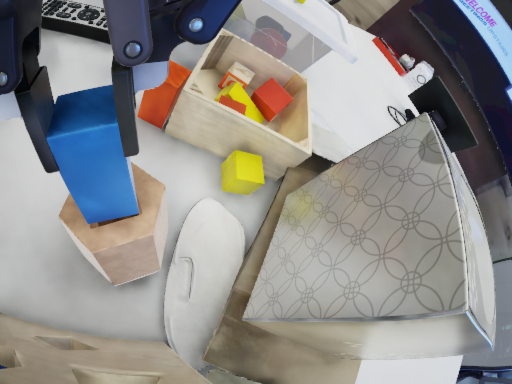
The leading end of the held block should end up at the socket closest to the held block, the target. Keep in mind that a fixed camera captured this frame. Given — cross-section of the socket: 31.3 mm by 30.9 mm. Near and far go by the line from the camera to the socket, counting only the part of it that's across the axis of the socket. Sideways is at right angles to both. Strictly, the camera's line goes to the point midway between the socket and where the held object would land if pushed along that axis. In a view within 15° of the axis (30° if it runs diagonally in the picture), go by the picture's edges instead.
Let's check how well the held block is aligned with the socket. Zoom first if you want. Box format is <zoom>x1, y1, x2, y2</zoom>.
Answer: <zoom>10, 30, 230, 250</zoom>
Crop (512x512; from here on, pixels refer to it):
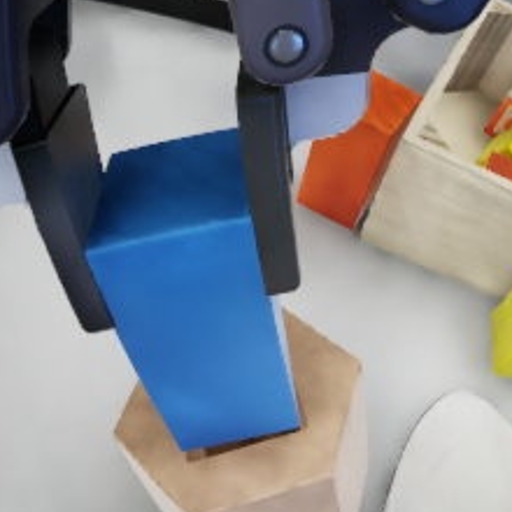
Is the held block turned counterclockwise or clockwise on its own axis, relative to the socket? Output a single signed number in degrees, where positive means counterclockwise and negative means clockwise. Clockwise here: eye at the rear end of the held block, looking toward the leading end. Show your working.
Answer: Across its leading end, its midline runs from (179, 400) to (293, 377)
Matched to the socket, that would run from (179, 406) to (291, 371)
So it's rolled about 7° clockwise
Answer: -7
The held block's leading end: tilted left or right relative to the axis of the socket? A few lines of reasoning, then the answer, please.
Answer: Leading end at (235, 388)
50 mm back along its center line: (182, 222)
If it were straight, that would be at (192, 212)
The difference has a component of 11.5 px left
At about 5.33 px/mm, that's 11.5 / 5.33 = 2.2 mm
Its rear end leans asin(2.2 / 50) = 3° that way, so its leading end points right
Answer: Right
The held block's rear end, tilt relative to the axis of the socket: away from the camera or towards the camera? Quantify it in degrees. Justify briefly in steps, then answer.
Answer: If it were straight, the held block would be seen about 41° from end-on
It's seen about 39° from end-on
Its rear end leans 41 - 39 = 2° towards the camera, so its leading end points away from the camera
Answer: 2 degrees towards
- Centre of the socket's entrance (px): (235, 395)
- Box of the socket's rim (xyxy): [171, 335, 309, 464]
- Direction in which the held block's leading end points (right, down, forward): [-0.23, 0.60, 0.77]
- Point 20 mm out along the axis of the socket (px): (218, 337)
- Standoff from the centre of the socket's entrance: 2.6 mm
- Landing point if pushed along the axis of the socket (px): (237, 395)
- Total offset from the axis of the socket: 0.5 mm
